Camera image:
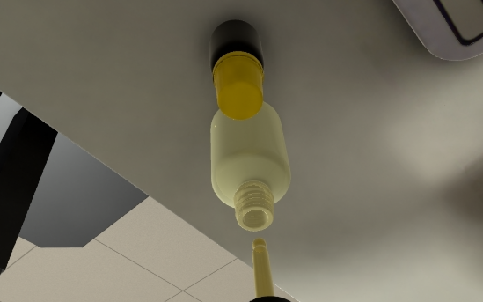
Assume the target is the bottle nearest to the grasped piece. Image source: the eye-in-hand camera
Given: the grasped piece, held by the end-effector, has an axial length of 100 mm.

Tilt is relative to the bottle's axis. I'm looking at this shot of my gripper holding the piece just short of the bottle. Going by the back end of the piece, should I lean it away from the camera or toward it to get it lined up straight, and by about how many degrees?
Away from the camera, 22°
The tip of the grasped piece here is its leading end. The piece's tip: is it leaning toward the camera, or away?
away
